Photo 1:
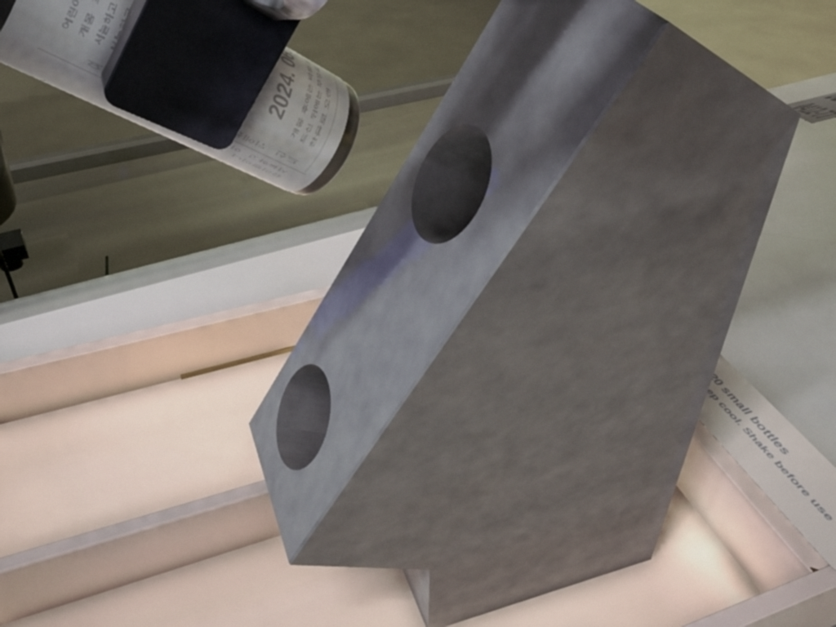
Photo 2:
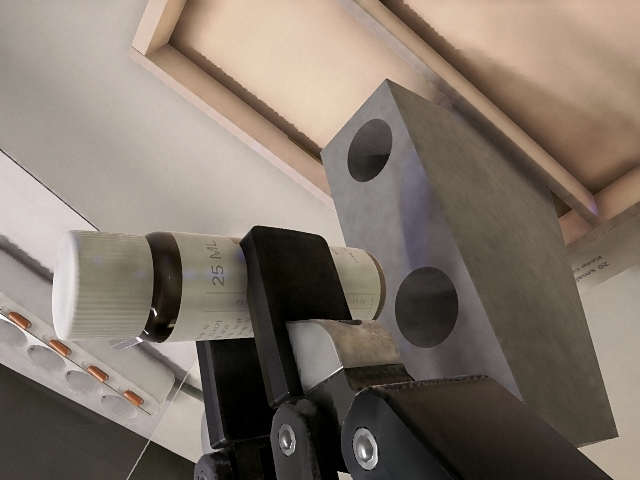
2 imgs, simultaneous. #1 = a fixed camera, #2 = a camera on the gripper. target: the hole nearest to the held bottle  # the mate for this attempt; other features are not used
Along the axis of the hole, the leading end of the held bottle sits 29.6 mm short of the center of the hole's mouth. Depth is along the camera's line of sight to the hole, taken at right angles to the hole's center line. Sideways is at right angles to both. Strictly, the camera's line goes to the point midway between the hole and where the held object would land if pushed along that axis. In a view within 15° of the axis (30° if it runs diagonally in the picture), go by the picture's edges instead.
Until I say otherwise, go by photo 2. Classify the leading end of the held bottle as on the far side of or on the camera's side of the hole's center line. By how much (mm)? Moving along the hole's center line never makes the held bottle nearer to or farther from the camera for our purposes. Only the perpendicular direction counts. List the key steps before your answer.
Photo 2: leading end at [360, 289], hole at [424, 306]
Photo 1: leading end at [325, 141], hole at [449, 183]
Let g be the gap along the axis, d the offset away from photo 2's camera, and s the offset downward in photo 2
s ≈ -2.6 mm
In photo 2 it looks 18.8 mm out along the axis: 0.65 g + 0.76 d + 0.01 s = 18.8
In photo 1 it looks 25.6 mm out along the axis: 0.82 g - 0.36 d - 0.44 s = 25.6
Solving: g = 29.6 mm, d = -0.5 mm
Answer: 0.5 mm to the camera's side
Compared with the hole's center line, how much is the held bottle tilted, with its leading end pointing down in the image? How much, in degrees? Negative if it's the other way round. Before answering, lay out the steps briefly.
Leading end at [360, 289]
50 mm back along its center line: [200, 286]
If it were straight, that would be at [199, 265]
The difference has a component of 20.9 px down in the image
At about 4.41 px/mm, that's 20.9 / 4.41 = 4.7 mm
Its back end leans asin(4.7 / 50) = 5° that way, so its leading end points up in the image
Answer: -5
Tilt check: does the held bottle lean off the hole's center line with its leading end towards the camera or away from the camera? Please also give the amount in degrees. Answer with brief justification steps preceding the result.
If it were straight, the held bottle would be seen about 48° from end-on
It's seen about 46° from end-on
Its back end leans 48 - 46 = 2° towards the camera, so its leading end points away from the camera
Answer: 2° away
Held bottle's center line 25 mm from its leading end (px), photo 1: [213, 83]
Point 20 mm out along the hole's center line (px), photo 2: [381, 300]
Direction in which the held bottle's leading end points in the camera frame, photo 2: [0.78, 0.08, 0.62]
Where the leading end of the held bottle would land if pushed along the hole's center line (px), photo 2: [426, 298]
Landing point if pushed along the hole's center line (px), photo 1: [441, 187]
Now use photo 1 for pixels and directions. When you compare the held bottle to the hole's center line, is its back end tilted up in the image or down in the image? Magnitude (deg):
5° up
